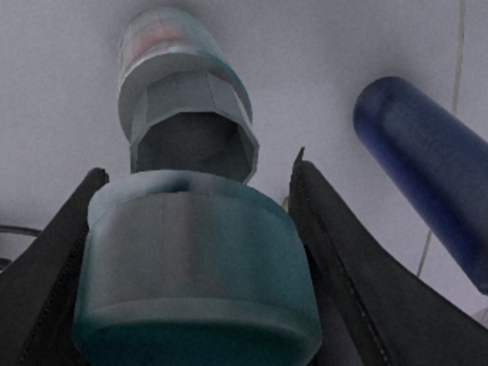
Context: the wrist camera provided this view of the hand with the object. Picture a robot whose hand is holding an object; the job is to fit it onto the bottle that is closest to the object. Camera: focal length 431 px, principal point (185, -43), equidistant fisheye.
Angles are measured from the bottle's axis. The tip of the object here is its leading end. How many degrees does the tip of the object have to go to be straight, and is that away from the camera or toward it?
11°, away from the camera

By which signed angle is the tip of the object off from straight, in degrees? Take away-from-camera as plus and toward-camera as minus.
-11°

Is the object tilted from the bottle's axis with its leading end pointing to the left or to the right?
right

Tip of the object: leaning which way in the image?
Right

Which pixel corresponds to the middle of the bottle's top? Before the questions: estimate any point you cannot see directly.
(195, 161)

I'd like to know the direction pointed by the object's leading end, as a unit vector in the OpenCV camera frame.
[0.06, -0.33, 0.94]

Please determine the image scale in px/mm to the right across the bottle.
4.3

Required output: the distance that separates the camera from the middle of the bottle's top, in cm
10.4 cm

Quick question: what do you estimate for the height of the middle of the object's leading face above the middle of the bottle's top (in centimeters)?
2.81 cm

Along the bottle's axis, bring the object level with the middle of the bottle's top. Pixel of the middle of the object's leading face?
(184, 160)

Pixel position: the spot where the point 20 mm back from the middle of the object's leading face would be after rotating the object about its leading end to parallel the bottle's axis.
(203, 334)
